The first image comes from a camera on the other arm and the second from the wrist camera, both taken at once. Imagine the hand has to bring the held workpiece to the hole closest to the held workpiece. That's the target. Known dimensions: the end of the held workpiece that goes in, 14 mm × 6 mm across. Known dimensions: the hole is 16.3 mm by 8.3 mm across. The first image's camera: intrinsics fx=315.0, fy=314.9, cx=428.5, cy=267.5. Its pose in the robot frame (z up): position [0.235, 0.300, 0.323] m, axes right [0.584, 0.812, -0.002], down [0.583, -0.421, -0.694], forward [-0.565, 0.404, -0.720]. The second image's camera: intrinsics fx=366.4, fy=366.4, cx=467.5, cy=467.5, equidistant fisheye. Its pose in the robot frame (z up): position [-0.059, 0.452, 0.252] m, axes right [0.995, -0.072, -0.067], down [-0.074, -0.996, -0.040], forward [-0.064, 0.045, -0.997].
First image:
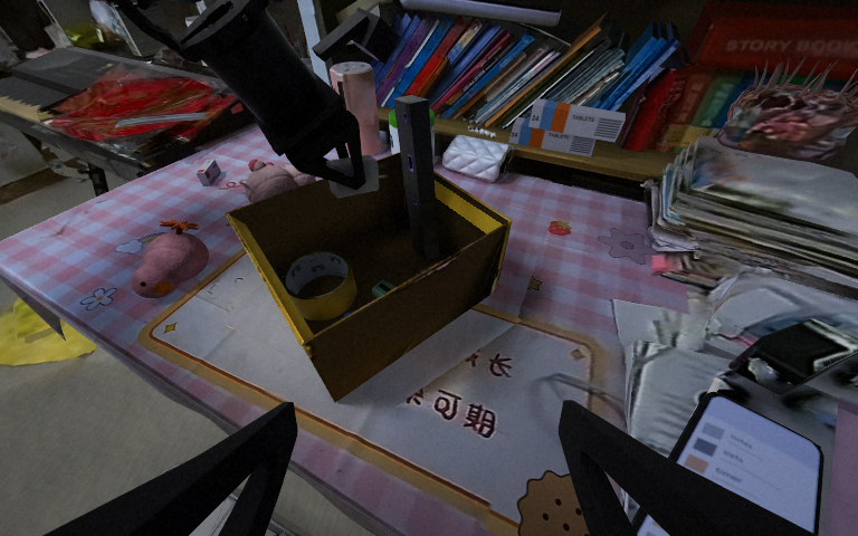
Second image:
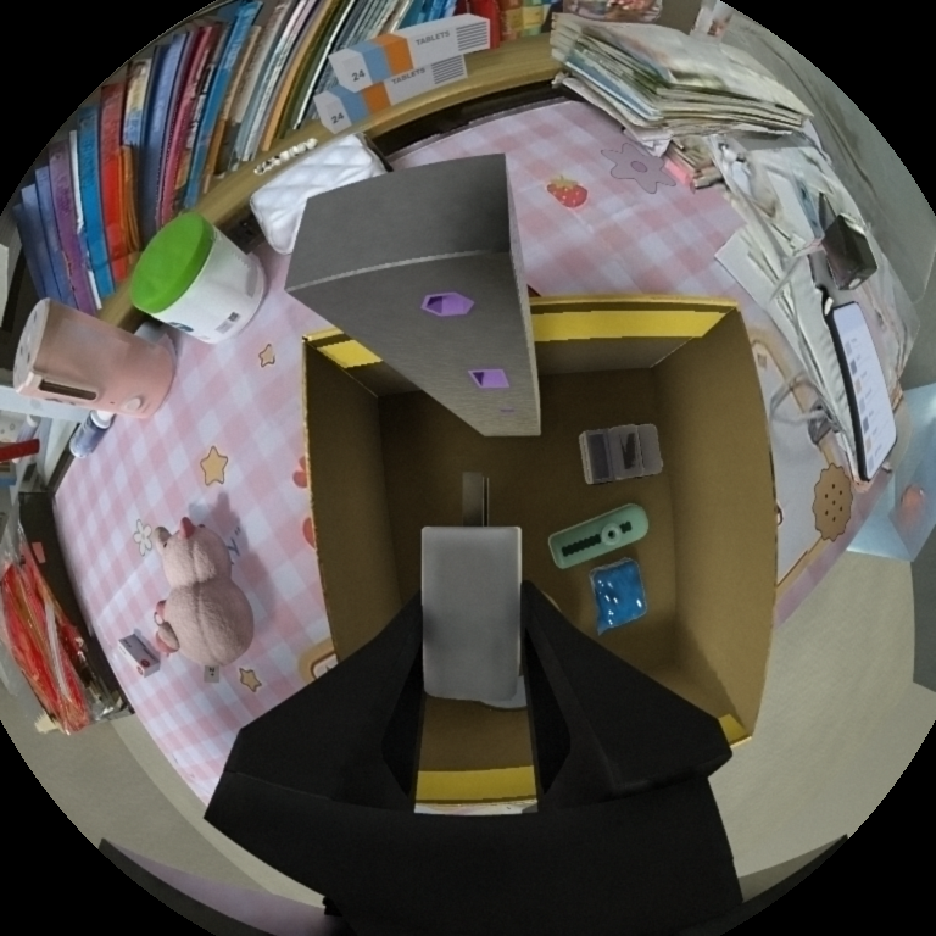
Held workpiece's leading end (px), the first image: [386, 170]
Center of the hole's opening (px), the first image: [410, 163]
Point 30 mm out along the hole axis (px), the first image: [387, 170]
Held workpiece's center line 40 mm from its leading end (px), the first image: [353, 176]
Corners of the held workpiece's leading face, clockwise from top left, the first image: [385, 163], [387, 165], [387, 177], [385, 175]
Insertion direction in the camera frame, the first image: [0.86, -0.37, 0.35]
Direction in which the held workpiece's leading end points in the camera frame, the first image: [0.84, -0.29, 0.46]
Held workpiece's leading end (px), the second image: [476, 474]
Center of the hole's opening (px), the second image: [490, 379]
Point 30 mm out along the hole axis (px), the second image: [489, 476]
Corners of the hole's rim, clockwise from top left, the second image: [471, 372], [500, 371], [506, 385], [481, 386]
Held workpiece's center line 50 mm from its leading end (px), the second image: [476, 636]
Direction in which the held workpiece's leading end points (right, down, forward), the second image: [0.00, -0.99, 0.17]
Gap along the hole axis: 29 mm
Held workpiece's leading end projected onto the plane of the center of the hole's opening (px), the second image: [476, 381]
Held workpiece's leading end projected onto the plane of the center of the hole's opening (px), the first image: [408, 164]
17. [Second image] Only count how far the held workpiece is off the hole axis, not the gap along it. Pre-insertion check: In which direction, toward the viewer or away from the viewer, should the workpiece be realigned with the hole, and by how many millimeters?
Toward the viewer, 3 mm
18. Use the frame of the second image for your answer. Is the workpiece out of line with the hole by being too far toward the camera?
No
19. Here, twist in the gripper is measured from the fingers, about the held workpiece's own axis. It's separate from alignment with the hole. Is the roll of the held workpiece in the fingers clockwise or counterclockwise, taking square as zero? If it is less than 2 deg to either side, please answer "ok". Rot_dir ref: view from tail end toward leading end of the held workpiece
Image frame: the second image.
Counterclockwise
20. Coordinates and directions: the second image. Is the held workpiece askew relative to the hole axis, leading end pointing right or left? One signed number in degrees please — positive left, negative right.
1
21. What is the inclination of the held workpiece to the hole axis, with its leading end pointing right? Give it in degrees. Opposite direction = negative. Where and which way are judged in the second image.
-1
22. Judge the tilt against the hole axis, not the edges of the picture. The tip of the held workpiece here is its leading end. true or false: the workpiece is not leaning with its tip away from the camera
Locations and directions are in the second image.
false
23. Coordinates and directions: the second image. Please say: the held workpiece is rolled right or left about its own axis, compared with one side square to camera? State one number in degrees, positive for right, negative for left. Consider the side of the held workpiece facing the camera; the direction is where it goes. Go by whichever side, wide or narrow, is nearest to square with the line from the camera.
-9
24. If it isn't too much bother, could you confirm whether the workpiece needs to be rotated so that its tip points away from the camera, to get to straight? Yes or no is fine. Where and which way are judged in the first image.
No
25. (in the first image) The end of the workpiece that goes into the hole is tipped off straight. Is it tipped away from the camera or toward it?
away
